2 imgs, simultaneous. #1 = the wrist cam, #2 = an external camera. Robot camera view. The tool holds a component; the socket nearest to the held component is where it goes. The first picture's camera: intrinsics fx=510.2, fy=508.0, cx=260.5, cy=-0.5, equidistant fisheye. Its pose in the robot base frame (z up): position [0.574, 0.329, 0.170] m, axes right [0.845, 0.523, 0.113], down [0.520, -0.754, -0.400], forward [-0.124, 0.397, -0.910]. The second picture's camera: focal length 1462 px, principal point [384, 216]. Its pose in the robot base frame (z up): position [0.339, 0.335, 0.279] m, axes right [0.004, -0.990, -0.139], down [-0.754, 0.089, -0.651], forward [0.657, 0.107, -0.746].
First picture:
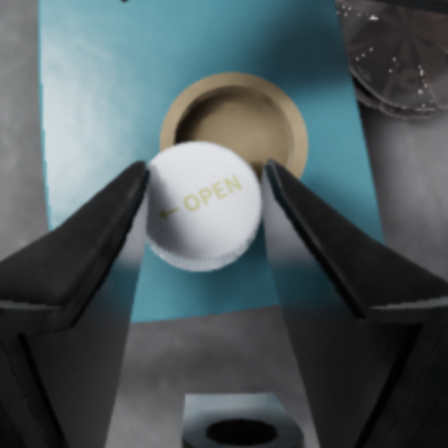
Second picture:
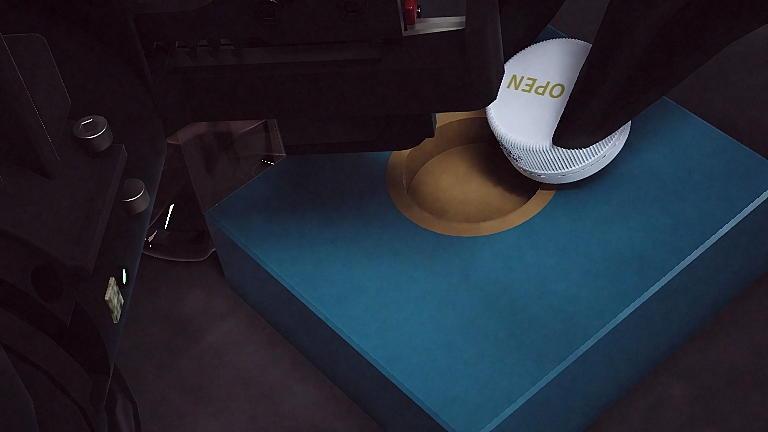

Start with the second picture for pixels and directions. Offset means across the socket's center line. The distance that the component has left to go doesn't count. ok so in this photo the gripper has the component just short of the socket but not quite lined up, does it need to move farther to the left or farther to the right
farther to the left
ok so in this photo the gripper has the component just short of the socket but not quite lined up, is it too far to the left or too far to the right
too far to the right
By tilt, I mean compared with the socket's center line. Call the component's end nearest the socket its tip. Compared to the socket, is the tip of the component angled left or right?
Right.
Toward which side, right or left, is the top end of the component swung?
left
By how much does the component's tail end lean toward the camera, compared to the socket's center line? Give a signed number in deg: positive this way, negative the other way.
8.1
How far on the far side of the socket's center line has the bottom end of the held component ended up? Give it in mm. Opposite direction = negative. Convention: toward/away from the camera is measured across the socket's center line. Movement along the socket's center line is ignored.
2.3
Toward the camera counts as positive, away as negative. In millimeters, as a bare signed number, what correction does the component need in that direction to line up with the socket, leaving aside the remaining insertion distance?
2.3
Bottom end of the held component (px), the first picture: [198, 215]
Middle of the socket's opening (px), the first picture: [234, 143]
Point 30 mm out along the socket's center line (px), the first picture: [243, 125]
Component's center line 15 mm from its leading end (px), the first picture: [199, 197]
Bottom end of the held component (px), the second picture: [567, 128]
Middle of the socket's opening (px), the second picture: [473, 168]
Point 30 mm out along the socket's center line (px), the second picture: [460, 75]
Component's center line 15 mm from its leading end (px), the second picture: [548, 91]
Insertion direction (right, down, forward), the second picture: [0.14, 0.65, 0.75]
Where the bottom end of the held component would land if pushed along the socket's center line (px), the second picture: [568, 151]
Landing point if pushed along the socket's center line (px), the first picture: [198, 214]
